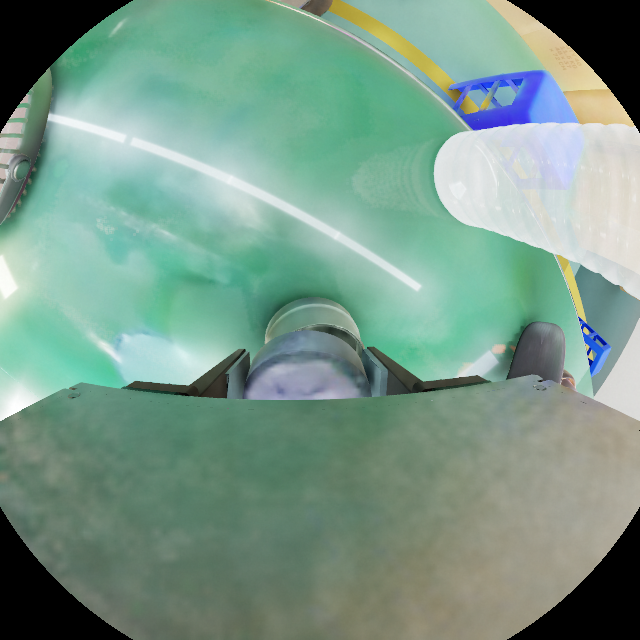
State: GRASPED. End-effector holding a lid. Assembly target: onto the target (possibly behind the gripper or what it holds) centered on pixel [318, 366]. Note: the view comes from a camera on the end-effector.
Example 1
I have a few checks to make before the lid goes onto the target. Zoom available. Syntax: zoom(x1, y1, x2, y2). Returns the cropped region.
zoom(190, 260, 430, 500)
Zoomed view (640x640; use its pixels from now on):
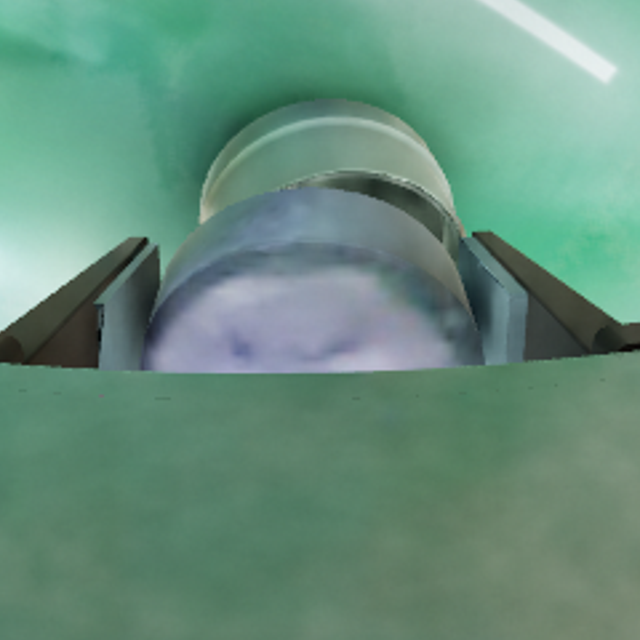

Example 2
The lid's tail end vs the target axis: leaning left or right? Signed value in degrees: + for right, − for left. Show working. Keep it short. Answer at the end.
Leading end at (311, 325)
10 mm back along its center line: (311, 357)
If it were straight, that would be at (318, 359)
The difference has a component of 5.8 px left
At about 5.29 px/mm, that's 5.8 / 5.29 = 1.1 mm
Its tail end leans asin(1.1 / 10) = 6° that way, so its leading end points right
Answer: -6

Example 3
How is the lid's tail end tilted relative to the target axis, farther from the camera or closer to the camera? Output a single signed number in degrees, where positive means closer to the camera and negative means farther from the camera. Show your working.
Leading end at (311, 325)
10 mm back along its center line: (311, 357)
If it were straight, that would be at (318, 359)
The difference has a component of 2.7 px closer to the camera
At about 3.72 px/mm, that's 2.7 / 3.72 = 0.7 mm
Its tail end leans asin(0.7 / 10) = 4° that way, so its leading end points farther from the camera
Answer: 4

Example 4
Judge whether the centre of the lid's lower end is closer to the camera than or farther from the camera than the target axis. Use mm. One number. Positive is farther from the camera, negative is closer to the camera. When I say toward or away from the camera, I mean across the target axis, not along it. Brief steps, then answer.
Leading end at (311, 325), target at (341, 284)
Gap along the axis ≈ 12.8 mm
Pushed straight on, it lands at (304, 286)
Its miss has a component of 6.0 px closer to the camera
Scale that way ≈ 3.58 px/mm
Offset = 6.0 / 3.58 = 1.7 mm
Answer: -1.7

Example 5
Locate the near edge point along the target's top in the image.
(318, 168)

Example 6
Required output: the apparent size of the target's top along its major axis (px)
266 px

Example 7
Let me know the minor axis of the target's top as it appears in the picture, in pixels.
207 px

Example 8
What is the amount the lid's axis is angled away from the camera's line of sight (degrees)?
39 degrees

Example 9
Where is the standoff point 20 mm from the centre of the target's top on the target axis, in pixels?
(358, 346)
